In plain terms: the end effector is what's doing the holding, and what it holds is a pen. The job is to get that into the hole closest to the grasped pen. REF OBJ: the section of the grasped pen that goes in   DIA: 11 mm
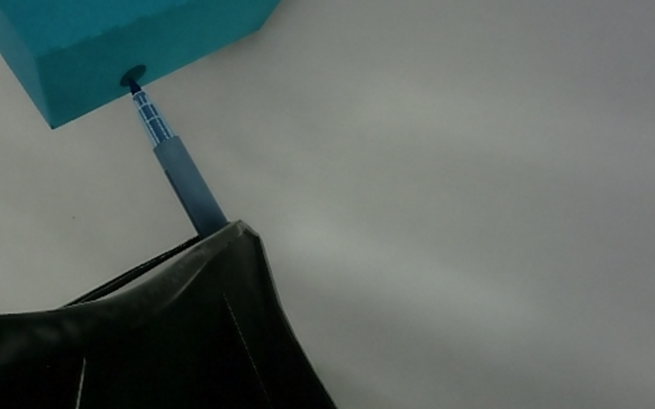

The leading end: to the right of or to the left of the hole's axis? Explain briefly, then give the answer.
Leading end at (130, 80), hole at (133, 76)
Gap along the axis ≈ 0.4 mm
Pushed straight in, it lands at (129, 79)
Its miss has a component of 4.8 px to the left
Scale that way ≈ 2.72 px/mm
Offset = 4.8 / 2.72 = 1.8 mm
Answer: left
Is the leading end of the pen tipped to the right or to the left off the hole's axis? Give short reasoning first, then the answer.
Leading end at (130, 80)
50 mm back along its center line: (197, 199)
If it were straight, that would be at (211, 190)
The difference has a component of 16.9 px to the left
At about 2.86 px/mm, that's 16.9 / 2.86 = 5.9 mm
Its tail end leans asin(5.9 / 50) = 7° that way, so its leading end points to the right
Answer: right
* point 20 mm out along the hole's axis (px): (164, 118)
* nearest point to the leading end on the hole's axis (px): (133, 77)
